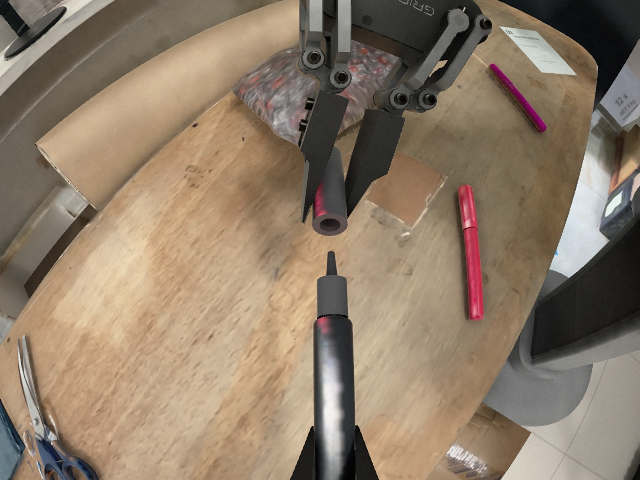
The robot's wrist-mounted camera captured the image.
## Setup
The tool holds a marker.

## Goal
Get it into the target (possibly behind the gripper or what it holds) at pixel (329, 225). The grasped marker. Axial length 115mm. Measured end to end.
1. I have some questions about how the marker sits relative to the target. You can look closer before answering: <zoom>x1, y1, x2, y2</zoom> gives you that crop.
<zoom>250, 210, 380, 340</zoom>
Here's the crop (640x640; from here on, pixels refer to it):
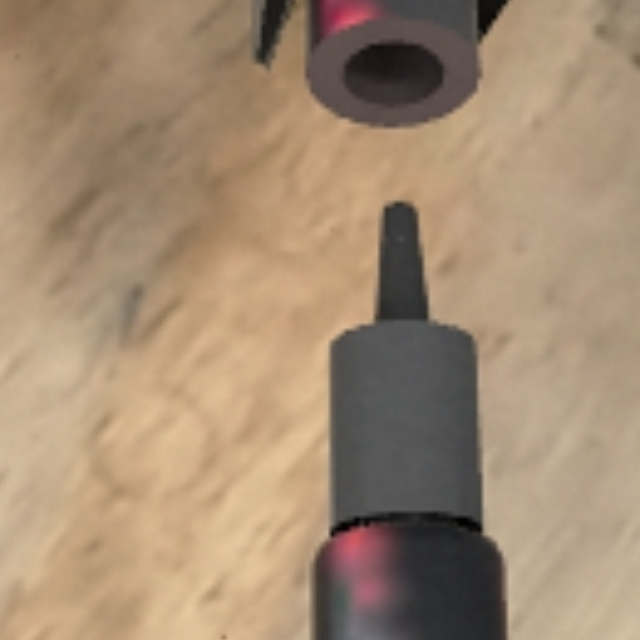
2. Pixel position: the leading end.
(399, 207)
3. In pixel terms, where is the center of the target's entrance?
(393, 74)
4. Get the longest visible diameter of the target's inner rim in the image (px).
103
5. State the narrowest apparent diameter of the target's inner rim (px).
65
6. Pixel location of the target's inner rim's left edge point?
(341, 76)
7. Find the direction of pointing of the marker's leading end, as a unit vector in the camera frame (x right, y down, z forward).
[-0.01, -0.88, 0.48]
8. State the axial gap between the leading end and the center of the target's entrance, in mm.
14.0
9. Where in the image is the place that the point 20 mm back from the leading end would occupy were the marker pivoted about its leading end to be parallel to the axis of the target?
(404, 426)
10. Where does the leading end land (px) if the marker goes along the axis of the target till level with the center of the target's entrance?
(395, 74)
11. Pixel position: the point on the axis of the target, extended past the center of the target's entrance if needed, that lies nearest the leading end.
(396, 208)
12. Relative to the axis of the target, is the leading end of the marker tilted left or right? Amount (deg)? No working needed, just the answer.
0°
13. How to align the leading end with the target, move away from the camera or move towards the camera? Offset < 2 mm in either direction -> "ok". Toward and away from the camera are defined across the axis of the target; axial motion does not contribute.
ok
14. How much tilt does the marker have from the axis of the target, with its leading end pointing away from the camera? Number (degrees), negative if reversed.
-8
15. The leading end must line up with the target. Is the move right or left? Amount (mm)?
0.2 mm left
